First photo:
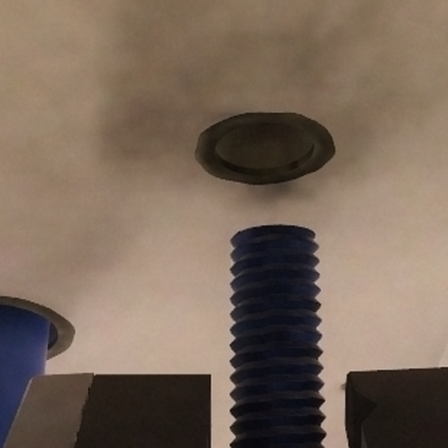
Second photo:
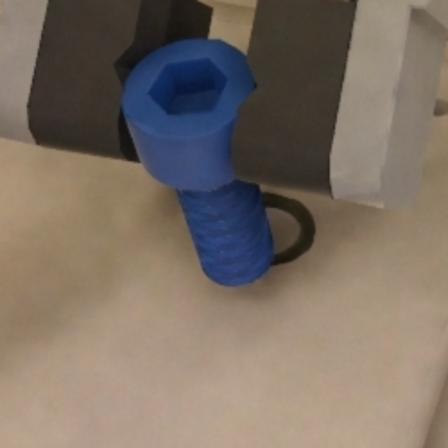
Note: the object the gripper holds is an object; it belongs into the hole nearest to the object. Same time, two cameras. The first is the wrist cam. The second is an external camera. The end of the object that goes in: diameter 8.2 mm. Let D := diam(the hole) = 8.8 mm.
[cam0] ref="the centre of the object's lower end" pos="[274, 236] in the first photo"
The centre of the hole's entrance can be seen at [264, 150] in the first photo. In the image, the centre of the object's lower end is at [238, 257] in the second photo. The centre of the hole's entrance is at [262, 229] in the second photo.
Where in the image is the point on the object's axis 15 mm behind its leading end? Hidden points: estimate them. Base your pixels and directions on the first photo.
[279, 417]
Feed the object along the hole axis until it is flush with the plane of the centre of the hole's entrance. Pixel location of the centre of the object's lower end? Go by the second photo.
[241, 283]
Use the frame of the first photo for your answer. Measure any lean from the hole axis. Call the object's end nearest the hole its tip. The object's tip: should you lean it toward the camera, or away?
away
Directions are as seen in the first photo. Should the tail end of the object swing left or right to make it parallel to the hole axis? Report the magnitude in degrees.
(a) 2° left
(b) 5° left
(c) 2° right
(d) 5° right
c
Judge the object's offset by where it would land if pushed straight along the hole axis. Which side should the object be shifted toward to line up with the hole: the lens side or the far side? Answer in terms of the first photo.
the lens side
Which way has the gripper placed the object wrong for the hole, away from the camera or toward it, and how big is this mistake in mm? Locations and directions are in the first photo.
Away from the camera, 8.7 mm.
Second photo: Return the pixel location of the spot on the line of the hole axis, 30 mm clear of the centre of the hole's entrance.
[246, 17]
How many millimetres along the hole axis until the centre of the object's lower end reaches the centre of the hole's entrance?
4.0 mm
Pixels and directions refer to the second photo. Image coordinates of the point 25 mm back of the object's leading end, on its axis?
[195, 108]
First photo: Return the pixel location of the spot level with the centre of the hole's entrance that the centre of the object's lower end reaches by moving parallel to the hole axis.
[271, 197]
